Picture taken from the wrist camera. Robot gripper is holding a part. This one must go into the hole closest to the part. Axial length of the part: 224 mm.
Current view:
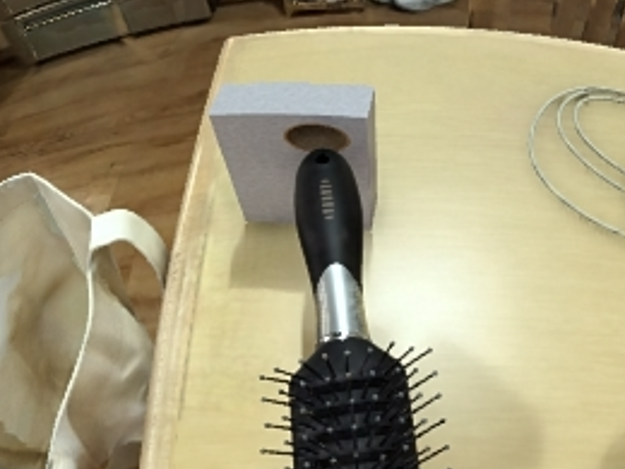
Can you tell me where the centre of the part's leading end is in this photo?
(321, 150)
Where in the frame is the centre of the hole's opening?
(316, 138)
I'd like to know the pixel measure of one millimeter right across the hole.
2.1
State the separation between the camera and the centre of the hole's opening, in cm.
28.4 cm
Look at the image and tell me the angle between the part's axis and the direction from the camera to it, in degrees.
44 degrees
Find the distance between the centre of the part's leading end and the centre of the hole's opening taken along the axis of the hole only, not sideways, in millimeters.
4 mm
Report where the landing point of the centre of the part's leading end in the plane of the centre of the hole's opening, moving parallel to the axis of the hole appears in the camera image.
(322, 145)
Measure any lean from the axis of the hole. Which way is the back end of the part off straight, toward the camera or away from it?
Toward the camera, by 5°.
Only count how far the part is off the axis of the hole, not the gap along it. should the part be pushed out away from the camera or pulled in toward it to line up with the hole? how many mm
pulled in toward the camera, 4 mm
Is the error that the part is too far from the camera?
Yes
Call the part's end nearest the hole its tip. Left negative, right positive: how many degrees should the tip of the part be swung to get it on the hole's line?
15°
